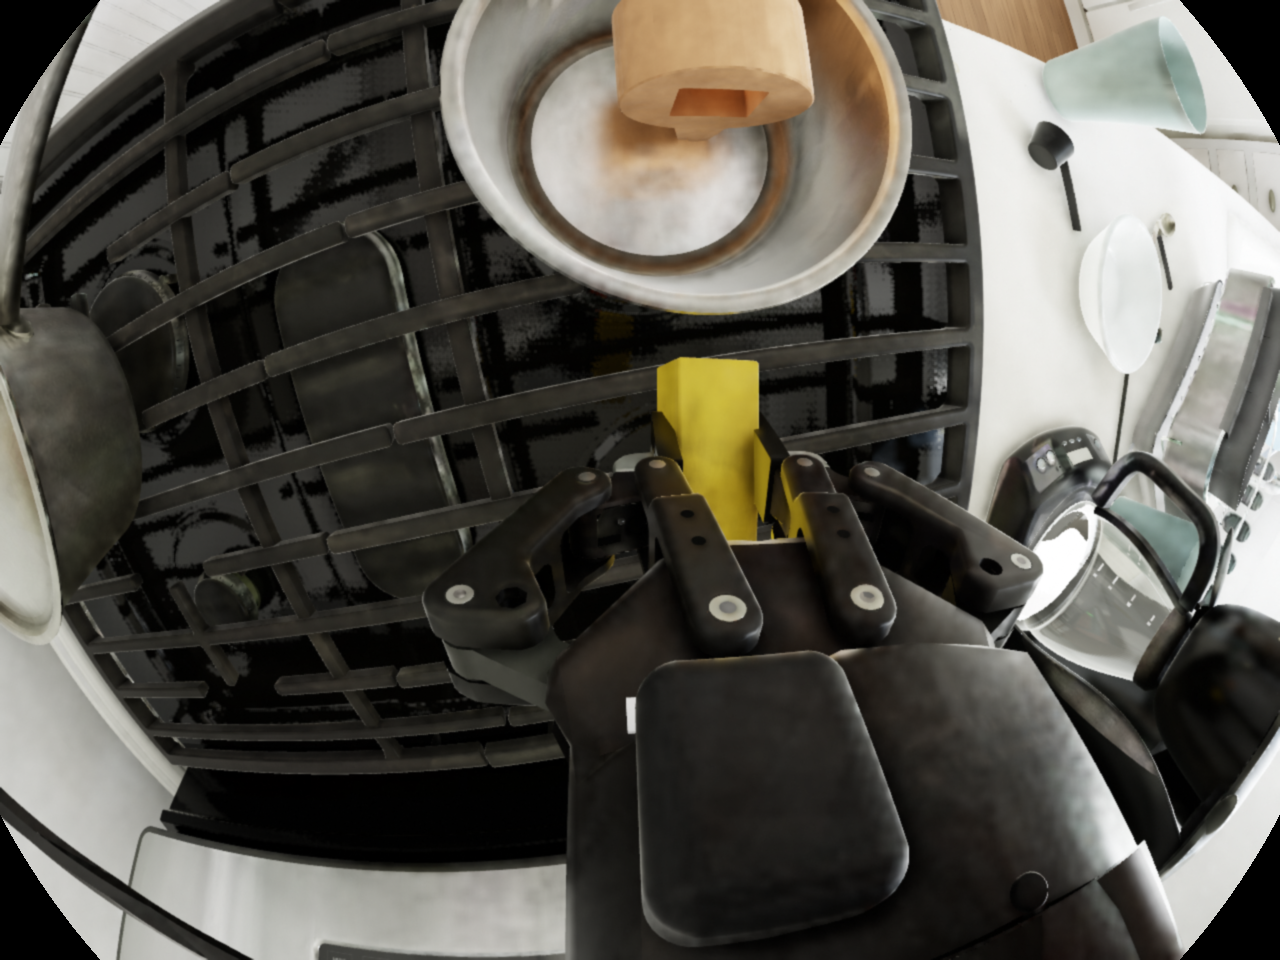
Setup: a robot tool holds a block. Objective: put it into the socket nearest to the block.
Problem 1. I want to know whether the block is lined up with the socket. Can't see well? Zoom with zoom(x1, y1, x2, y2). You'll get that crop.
zoom(290, 0, 1050, 760)
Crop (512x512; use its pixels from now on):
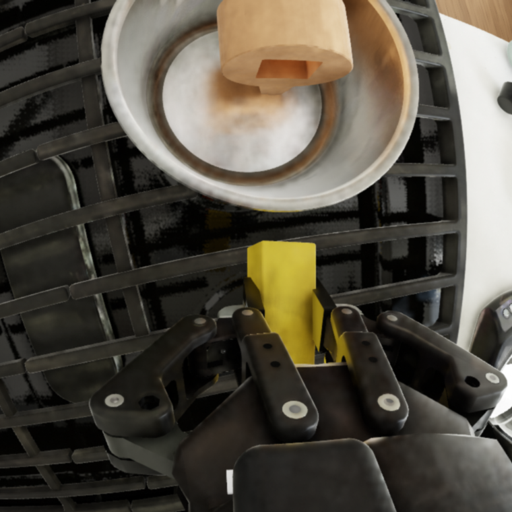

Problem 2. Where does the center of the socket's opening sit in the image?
(287, 69)

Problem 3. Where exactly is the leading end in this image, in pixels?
(279, 244)

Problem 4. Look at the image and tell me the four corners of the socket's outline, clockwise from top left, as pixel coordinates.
(262, 59), (323, 61), (307, 79), (255, 78)

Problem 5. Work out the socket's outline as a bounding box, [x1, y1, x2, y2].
[255, 59, 323, 79]

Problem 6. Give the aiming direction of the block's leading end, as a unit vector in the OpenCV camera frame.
[-0.01, -0.99, -0.11]

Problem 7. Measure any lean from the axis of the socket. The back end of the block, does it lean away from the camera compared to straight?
No

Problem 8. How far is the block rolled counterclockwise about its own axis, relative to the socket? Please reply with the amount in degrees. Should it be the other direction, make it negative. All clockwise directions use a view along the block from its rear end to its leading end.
-10

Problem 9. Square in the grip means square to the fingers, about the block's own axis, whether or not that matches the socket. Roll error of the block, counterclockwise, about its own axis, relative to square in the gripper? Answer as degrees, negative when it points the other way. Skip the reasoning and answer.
-10

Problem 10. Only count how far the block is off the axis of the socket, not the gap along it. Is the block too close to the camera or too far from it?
Too close
